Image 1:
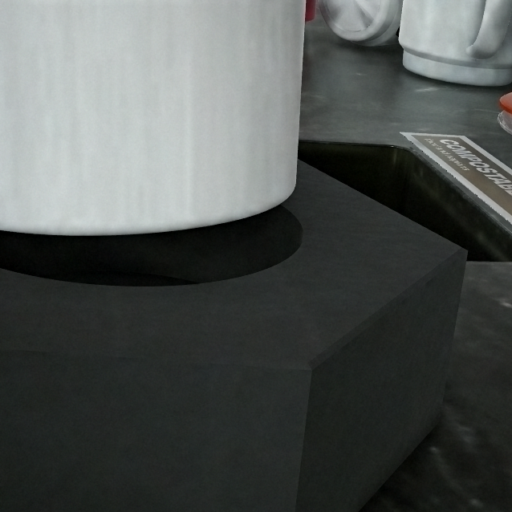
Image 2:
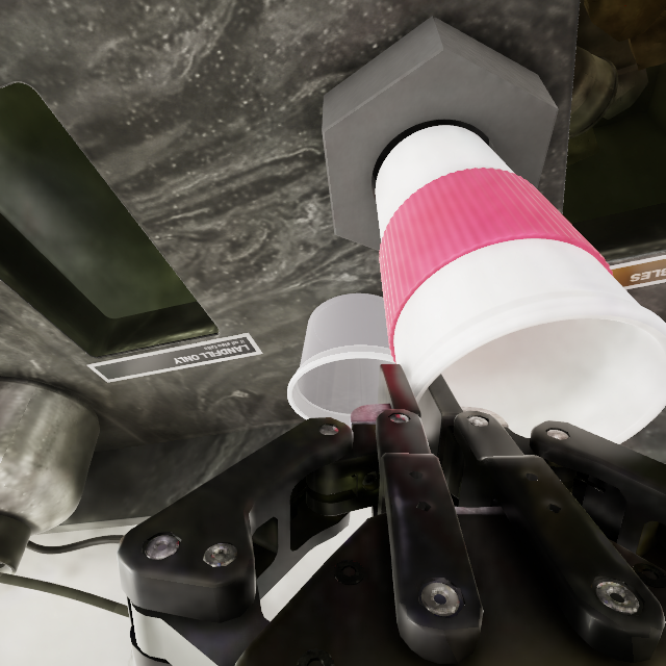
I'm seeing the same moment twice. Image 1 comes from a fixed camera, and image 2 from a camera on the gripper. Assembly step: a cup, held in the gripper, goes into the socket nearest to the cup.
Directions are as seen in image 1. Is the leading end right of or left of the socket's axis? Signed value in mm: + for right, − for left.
-0.2
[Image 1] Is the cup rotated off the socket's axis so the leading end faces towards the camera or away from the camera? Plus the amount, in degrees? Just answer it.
5 degrees towards
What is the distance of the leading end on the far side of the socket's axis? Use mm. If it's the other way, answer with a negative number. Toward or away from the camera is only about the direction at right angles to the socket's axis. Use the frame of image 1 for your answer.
-0.4
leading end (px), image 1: x=122, y=194
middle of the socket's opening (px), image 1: x=122, y=216
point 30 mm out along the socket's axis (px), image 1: x=130, y=65
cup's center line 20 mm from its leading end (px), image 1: x=116, y=92
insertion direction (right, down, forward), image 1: [-0.14, 0.93, 0.34]
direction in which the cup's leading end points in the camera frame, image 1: [-0.02, 0.96, 0.27]
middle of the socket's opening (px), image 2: x=433, y=179
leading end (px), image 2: x=433, y=184
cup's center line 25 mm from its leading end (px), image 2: x=443, y=206
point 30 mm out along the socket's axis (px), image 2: x=440, y=211
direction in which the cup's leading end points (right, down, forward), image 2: [-0.06, -0.69, 0.72]
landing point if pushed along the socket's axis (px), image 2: x=432, y=179
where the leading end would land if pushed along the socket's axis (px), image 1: x=121, y=217
